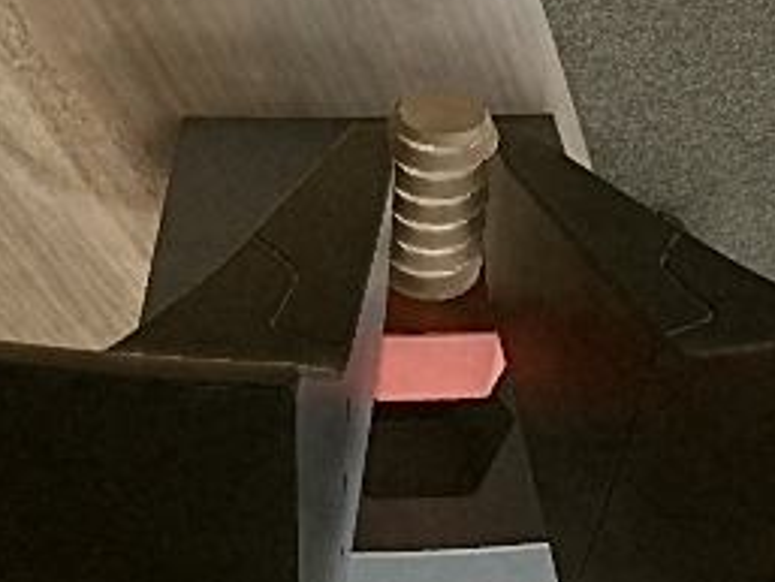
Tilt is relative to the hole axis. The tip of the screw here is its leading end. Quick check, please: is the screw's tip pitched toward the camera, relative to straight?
Yes

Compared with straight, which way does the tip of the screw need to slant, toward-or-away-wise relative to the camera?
Away from the camera

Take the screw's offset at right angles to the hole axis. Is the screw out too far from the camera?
No

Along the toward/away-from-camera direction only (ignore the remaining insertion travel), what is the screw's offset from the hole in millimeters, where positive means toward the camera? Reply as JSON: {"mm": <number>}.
{"mm": 2.2}

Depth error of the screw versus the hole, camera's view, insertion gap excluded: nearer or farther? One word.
nearer
